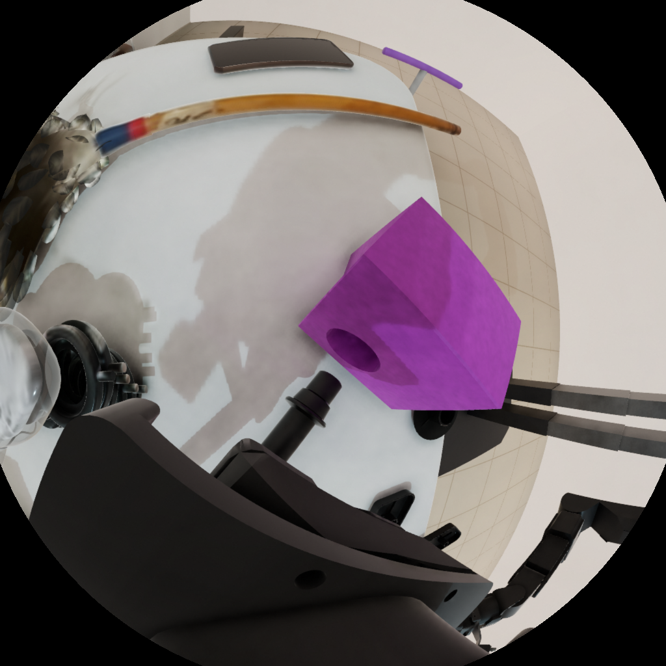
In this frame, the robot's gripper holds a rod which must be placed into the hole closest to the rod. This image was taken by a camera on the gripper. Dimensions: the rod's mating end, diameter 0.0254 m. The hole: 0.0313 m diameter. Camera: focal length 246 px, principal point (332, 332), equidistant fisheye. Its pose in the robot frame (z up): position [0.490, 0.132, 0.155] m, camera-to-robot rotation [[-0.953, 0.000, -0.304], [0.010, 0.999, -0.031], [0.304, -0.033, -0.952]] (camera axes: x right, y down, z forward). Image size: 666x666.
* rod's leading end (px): (330, 378)
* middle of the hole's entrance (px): (352, 351)
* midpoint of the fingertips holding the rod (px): (247, 478)
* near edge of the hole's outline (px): (361, 339)
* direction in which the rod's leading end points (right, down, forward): [0.57, -0.70, 0.42]
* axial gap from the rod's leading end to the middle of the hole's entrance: 12.5 mm
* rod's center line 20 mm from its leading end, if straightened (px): (308, 408)
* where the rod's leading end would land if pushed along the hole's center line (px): (344, 361)
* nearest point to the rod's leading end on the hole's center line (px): (337, 371)
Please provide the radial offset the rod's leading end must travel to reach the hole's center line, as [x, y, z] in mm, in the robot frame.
[1.5, -6.0, 15.8]
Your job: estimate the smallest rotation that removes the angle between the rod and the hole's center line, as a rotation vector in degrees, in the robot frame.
[0, 0, 0]
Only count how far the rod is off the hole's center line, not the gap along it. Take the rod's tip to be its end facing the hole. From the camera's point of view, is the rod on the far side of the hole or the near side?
The far side
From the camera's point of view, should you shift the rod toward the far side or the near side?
The near side
